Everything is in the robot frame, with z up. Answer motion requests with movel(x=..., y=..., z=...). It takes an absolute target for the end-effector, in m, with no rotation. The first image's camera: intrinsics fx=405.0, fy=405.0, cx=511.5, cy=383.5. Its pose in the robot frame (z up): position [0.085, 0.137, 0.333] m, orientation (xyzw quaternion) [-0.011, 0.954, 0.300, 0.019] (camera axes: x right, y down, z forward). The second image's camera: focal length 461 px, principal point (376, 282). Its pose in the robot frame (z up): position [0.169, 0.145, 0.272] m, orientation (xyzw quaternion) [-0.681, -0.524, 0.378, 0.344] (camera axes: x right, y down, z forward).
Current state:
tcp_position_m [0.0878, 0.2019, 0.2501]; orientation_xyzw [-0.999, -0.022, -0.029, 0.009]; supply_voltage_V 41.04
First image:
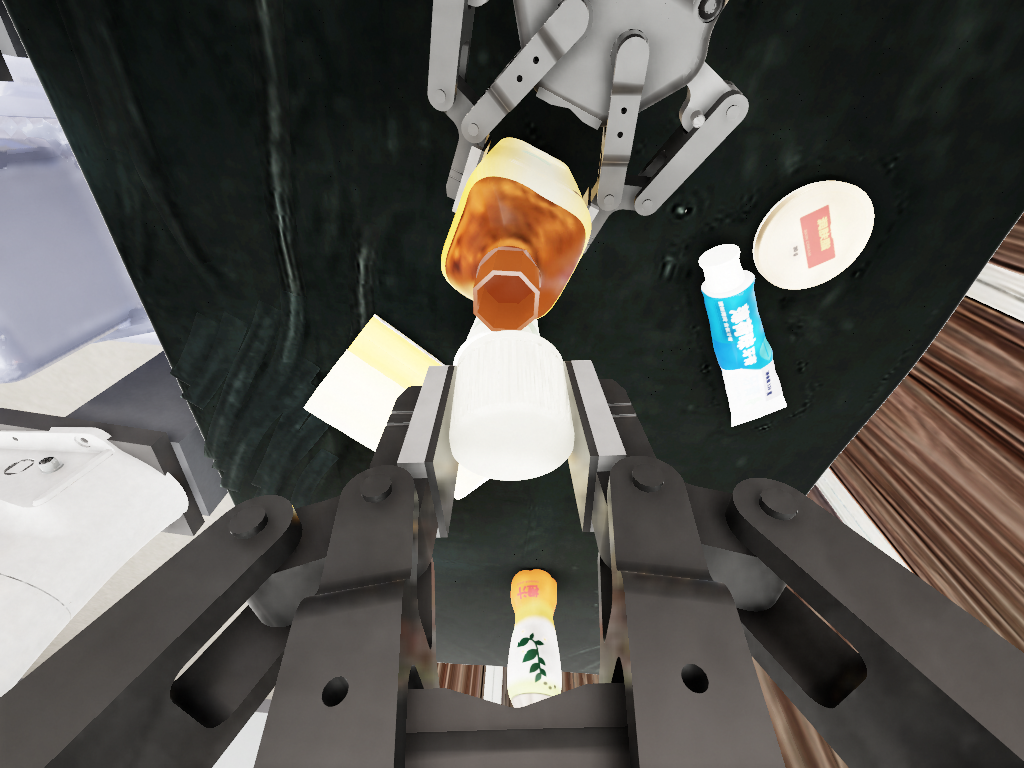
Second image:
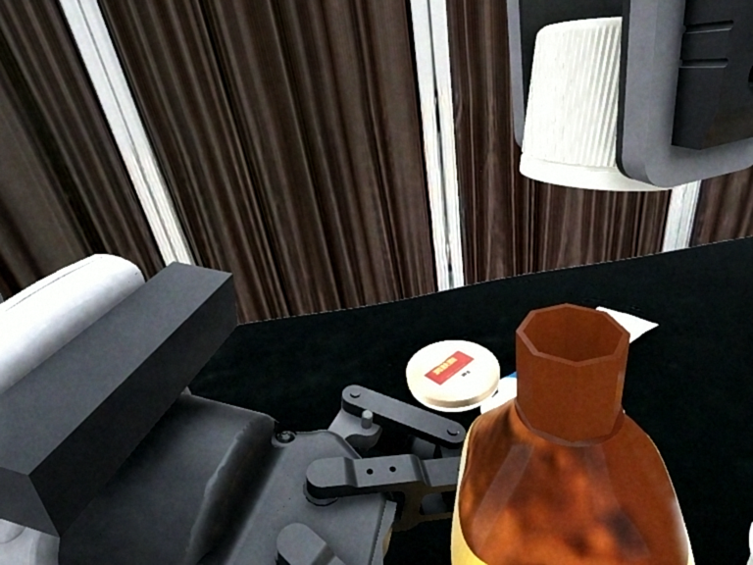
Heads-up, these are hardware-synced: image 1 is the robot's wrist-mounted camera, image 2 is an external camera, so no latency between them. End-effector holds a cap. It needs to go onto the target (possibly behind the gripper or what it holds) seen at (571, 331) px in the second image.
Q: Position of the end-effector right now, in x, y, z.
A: [0.0878, 0.2019, 0.2501]

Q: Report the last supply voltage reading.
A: 41.04 V

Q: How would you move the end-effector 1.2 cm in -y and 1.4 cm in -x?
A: movel(x=0.0738, y=0.1899, z=0.2501)
